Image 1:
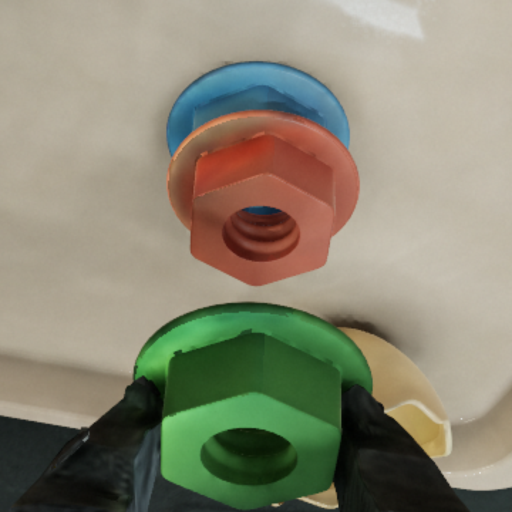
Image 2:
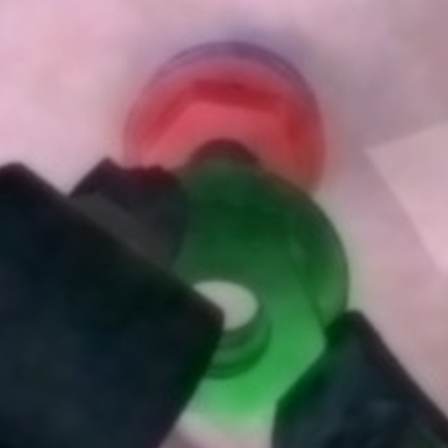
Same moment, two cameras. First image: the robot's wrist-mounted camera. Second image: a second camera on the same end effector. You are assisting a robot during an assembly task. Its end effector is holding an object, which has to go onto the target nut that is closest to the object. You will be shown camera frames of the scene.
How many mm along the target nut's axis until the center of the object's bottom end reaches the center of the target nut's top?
32.3 mm

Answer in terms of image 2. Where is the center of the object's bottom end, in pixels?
x=217, y=280

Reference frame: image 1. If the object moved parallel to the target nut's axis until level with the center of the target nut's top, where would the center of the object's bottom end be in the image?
x=259, y=225

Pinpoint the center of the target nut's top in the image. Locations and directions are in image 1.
x=260, y=235

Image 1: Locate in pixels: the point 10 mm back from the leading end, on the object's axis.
x=249, y=437

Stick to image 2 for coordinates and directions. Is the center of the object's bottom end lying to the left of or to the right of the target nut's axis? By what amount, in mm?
Left, 1.1 mm

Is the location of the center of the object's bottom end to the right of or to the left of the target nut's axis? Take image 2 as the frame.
Left

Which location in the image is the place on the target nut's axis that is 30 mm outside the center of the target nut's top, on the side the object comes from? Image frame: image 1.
x=254, y=376

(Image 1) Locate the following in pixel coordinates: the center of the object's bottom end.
x=252, y=379

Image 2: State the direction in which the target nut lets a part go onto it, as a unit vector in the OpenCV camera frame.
[0.05, -0.24, 0.97]

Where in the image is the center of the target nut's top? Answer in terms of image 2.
x=224, y=177

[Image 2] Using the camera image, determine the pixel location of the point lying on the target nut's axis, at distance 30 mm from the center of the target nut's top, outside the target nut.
x=225, y=260

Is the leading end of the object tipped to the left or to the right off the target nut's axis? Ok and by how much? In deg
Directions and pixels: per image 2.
0°

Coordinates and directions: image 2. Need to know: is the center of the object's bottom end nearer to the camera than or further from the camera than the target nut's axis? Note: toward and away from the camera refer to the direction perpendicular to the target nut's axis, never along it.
Further

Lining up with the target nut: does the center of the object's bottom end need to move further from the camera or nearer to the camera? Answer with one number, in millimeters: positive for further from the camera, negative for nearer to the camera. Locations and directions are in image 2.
-1.9

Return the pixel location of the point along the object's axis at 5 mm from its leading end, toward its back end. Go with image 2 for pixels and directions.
x=217, y=298

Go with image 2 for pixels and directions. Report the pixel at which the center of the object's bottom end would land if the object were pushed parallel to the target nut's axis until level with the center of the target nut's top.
x=217, y=188

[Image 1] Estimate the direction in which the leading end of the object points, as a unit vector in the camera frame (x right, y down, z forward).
[0.04, -0.64, 0.77]
